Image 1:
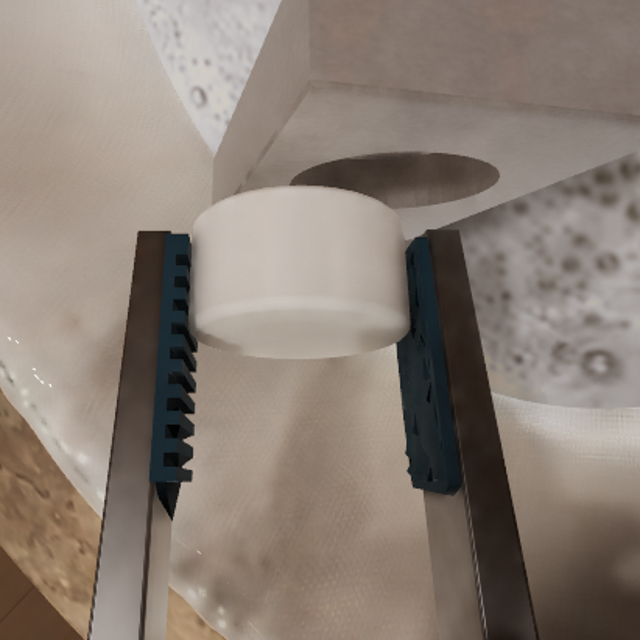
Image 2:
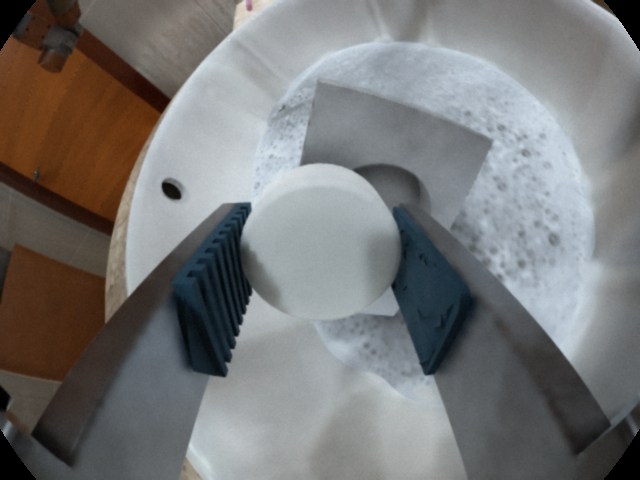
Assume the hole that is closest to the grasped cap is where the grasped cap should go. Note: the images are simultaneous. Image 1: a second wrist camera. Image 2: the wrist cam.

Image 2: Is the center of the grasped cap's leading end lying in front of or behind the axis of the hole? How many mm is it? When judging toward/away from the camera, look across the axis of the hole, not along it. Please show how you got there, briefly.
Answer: Image 2: leading end at (320, 228), hole at (376, 218)
Image 1: leading end at (296, 232), hole at (390, 185)
Let g be the gap along the axis, d the offset away from image 2's camera, and s the offset to the right in image 2
s ≈ -18.7 mm
In image 2 it looks -2.1 mm out along the axis: 0.57 g + 0.81 d + 0.14 s = -2.1
In image 1 it looks 8.3 mm out along the axis: 0.96 g + 0.27 d + 0.01 s = 8.3
Solving: g = 10.8 mm, d = -7.0 mm
Final answer: 7.0 mm in front
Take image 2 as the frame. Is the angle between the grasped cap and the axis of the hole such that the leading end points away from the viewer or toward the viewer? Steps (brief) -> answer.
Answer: Leading end at (320, 228)
20 mm back along its center line: (320, 260)
If it were straight, that would be at (320, 275)
The difference has a component of 12.8 px toward the viewer
At about 2.97 px/mm, that's 12.8 / 2.97 = 4.3 mm
Its rear end leans asin(4.3 / 20) = 12° that way, so its leading end points away from the viewer
Final answer: Away
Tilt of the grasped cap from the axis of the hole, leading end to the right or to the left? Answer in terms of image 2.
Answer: Left
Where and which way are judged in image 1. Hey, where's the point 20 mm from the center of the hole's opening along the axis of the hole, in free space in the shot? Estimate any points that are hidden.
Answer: (394, 282)
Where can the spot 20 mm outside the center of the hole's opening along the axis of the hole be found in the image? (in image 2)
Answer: (387, 255)
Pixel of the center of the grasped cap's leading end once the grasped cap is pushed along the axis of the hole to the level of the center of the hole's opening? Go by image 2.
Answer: (321, 210)
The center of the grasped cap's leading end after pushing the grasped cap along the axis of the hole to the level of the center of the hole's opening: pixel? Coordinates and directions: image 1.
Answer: (296, 180)
